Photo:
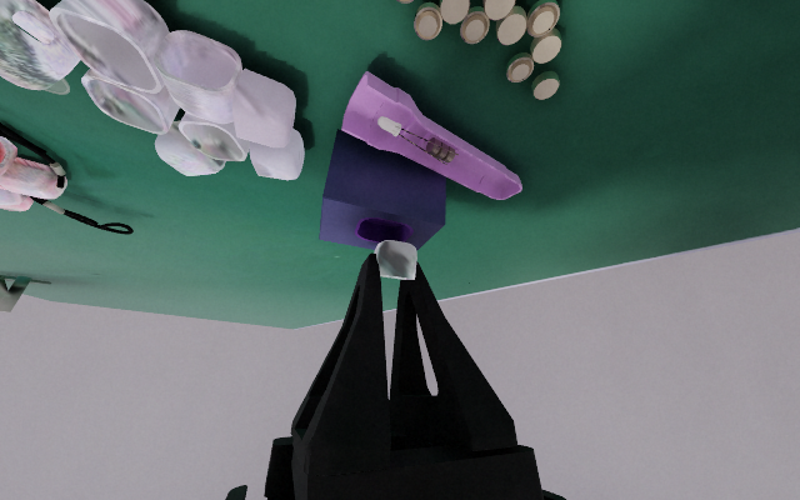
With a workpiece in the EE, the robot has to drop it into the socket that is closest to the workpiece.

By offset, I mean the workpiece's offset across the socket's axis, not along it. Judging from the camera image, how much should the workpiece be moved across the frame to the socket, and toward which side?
6.9 mm toward the left
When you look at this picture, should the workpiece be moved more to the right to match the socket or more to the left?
left
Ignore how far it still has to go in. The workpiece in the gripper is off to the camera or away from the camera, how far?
Away from the camera, 6.1 mm.
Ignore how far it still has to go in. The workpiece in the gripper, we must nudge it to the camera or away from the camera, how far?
To the camera, 6.1 mm.
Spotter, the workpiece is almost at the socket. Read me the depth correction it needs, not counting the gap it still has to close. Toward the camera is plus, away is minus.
+6.1 mm
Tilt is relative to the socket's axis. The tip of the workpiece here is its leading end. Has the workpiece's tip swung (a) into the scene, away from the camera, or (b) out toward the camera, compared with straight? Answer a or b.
b
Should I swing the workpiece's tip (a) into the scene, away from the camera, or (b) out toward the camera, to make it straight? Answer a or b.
a
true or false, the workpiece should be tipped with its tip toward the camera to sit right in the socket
false
